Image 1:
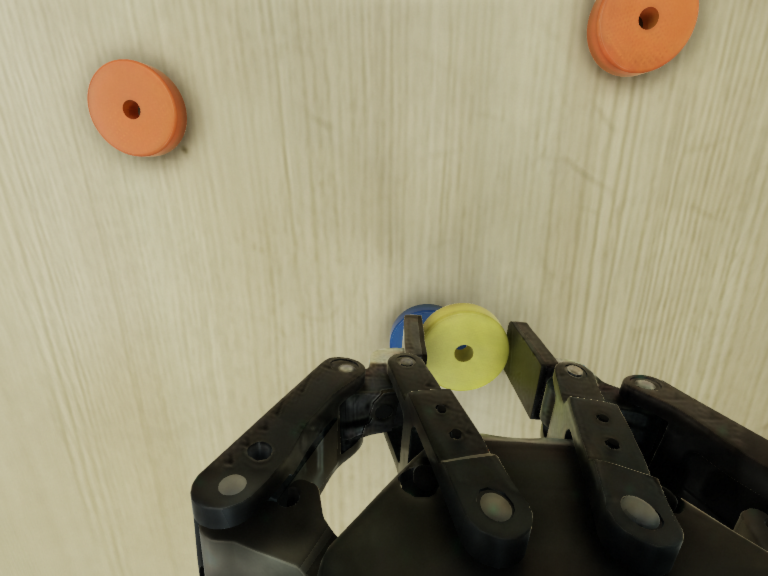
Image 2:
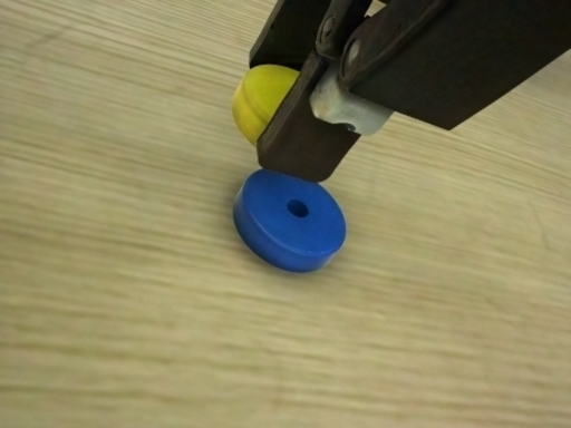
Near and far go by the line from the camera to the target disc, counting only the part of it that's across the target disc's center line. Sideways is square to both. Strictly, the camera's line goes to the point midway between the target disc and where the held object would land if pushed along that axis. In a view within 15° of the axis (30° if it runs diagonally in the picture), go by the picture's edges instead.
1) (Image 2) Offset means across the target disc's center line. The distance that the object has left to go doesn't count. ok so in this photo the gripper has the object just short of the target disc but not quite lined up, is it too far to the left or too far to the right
too far to the left
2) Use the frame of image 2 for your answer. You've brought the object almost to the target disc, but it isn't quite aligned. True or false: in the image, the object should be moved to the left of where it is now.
False
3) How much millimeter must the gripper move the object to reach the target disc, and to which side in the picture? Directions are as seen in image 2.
16.6 mm to the right
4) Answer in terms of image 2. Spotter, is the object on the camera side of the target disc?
No
